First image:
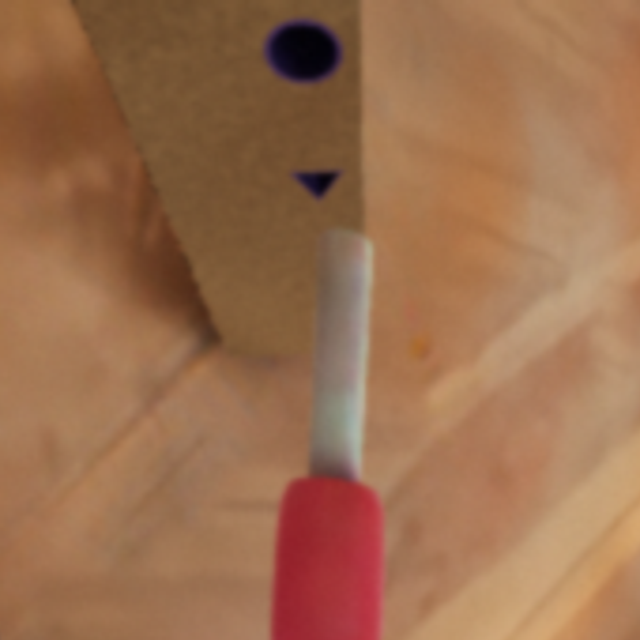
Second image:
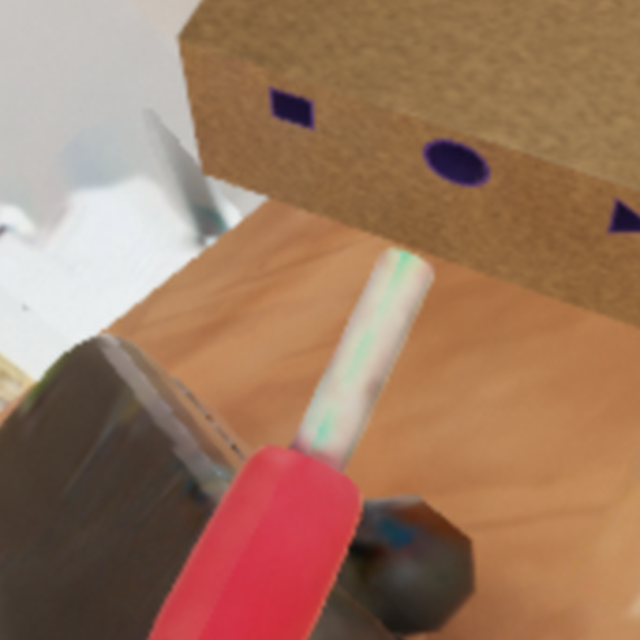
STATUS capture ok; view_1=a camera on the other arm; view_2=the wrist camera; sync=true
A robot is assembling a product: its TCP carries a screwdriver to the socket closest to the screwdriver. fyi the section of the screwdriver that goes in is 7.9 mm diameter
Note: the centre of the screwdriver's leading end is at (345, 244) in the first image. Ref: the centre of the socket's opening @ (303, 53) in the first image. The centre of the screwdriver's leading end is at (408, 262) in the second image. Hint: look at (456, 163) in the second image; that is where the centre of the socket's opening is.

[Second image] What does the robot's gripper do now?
Tilt the screwdriver's rear end 8 degrees towards the camera, pivoting on its leading end. Move the screwdriver 3.8 mm away from the camera. Then guide it straight in.
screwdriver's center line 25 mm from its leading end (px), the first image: (335, 444)
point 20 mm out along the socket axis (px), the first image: (318, 238)
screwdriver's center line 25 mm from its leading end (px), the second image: (329, 427)
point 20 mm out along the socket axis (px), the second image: (403, 273)
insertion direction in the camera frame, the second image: [0.46, -0.73, 0.50]
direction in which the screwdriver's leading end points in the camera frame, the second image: [0.45, -0.80, 0.39]
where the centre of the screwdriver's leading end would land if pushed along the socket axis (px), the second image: (462, 149)
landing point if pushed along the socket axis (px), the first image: (332, 57)
